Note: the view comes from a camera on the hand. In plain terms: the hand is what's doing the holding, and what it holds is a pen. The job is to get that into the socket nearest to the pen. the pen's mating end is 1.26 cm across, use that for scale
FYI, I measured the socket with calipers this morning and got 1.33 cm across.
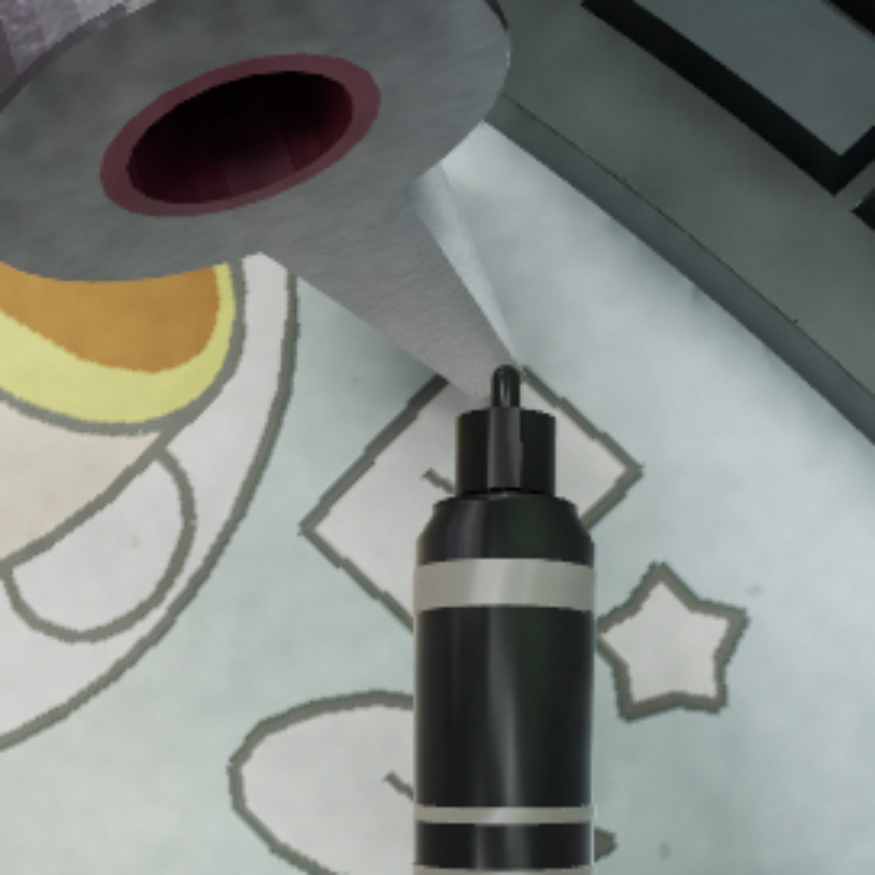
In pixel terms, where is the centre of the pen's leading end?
(506, 364)
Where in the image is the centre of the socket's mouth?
(241, 140)
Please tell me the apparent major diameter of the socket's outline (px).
237 px
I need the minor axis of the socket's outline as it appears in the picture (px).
111 px
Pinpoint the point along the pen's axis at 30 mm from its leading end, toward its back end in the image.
(503, 787)
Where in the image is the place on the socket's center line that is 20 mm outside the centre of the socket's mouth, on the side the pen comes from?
(348, 435)
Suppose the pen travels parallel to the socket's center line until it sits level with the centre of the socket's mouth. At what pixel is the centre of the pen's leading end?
(446, 210)
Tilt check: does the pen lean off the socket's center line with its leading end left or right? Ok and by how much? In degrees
Right, 20°
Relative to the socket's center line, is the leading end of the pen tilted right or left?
Right
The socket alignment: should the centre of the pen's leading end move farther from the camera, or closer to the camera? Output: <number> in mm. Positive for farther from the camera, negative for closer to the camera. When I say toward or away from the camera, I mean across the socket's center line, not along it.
-19.9
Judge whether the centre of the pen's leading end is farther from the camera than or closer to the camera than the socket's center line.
Farther
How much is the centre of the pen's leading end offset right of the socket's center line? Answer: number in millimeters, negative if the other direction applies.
+10.4
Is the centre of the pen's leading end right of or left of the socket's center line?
Right
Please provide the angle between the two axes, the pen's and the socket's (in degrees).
20°
